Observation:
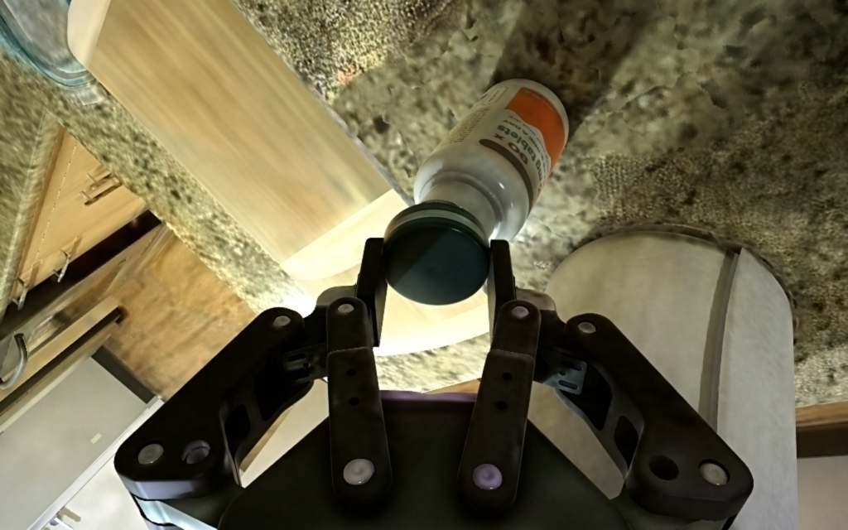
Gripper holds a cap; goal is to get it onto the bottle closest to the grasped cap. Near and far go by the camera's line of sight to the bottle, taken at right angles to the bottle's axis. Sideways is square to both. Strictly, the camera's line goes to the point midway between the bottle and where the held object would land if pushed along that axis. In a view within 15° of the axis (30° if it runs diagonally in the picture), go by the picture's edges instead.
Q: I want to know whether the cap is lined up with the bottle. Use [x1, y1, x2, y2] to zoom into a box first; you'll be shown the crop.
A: [370, 160, 530, 320]
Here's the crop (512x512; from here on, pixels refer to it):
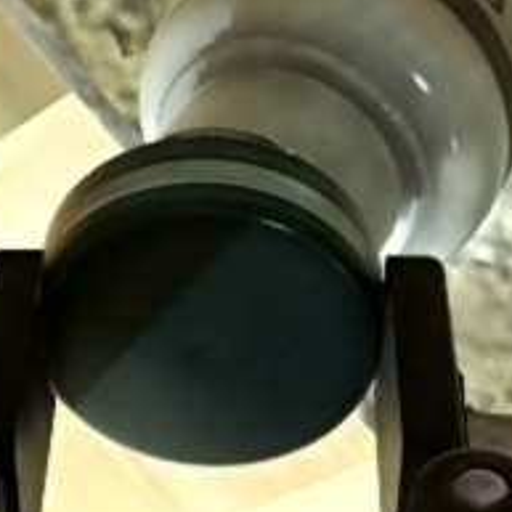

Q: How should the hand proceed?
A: Swing the cap's back end 18.2° to the left and 9.9° away from the viewer, pivoting on its leading end. Move the cap 1.7 mm away from the viewer. Then push it straight on.

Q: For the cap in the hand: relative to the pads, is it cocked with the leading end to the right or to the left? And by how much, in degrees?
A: 1.8° right

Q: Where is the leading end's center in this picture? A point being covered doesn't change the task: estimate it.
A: [211, 274]

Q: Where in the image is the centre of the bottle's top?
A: [241, 237]

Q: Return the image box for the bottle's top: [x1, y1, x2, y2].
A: [126, 126, 363, 339]

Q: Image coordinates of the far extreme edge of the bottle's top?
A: [190, 310]

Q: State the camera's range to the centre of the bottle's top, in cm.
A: 20.8 cm

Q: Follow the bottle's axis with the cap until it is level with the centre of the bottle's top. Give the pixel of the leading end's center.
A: [244, 226]

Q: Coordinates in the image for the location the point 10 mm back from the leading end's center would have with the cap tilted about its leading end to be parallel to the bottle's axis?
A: [176, 324]

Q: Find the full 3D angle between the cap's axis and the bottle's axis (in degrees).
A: 20.7
